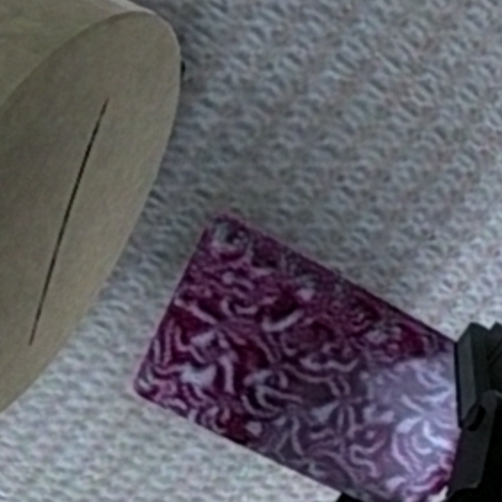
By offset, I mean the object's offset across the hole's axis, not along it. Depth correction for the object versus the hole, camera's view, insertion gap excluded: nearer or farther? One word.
nearer
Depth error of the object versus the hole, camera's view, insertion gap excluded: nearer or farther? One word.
farther
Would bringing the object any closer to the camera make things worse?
No
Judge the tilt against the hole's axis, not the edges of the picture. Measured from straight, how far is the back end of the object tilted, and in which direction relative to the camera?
6.3°, away from the camera
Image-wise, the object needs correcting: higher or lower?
Higher
